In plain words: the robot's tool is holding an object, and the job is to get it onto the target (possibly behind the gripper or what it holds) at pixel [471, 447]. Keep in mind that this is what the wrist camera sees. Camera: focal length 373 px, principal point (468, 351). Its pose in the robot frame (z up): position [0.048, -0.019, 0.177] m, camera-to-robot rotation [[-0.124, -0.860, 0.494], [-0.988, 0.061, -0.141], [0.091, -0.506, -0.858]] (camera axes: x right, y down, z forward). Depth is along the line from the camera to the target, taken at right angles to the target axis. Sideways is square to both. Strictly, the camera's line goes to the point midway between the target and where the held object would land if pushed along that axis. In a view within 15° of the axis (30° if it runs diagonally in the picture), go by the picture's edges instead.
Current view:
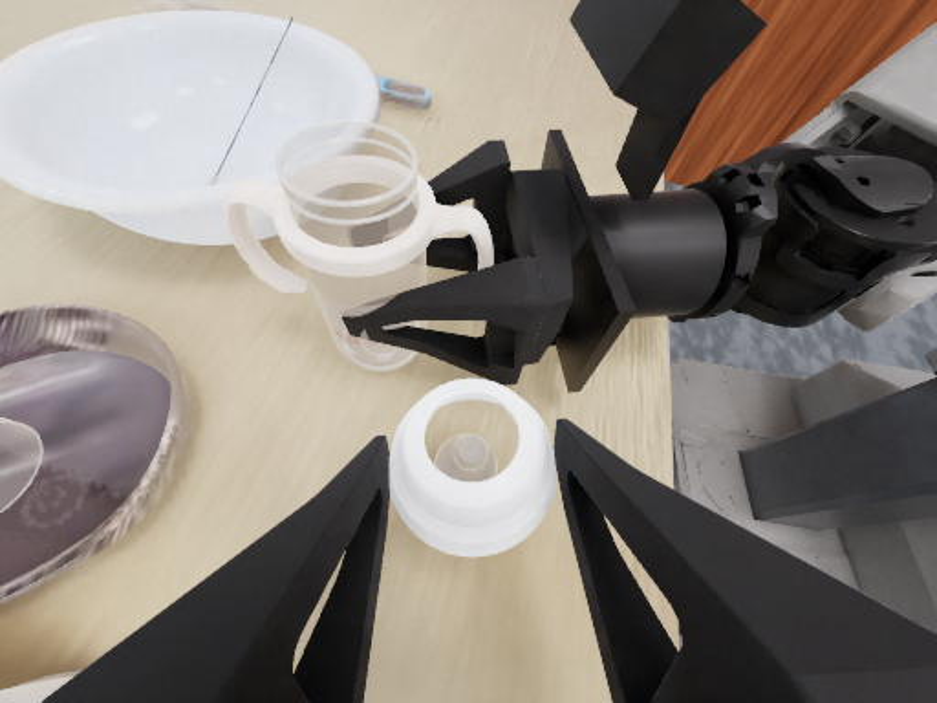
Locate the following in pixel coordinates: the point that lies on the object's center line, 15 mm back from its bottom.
(471, 446)
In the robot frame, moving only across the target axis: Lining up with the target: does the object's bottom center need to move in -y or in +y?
-y
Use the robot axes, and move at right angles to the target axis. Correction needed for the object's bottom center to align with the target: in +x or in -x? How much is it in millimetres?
7.0 mm +x
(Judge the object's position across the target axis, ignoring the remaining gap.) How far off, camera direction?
6.9 mm too close to the camera.
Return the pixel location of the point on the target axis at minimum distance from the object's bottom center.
(473, 442)
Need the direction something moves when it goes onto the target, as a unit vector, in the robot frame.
[0.00, 0.00, -1.00]
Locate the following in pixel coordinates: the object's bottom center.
(472, 464)
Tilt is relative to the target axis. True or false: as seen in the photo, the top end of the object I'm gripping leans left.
True
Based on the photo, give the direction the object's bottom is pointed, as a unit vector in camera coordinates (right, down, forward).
[0.01, 0.59, 0.81]
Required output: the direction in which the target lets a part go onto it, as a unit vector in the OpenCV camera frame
[-0.09, 0.51, 0.86]
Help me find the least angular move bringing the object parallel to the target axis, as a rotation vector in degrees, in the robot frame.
[5, -6, 0]
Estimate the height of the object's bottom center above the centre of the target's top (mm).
6.6
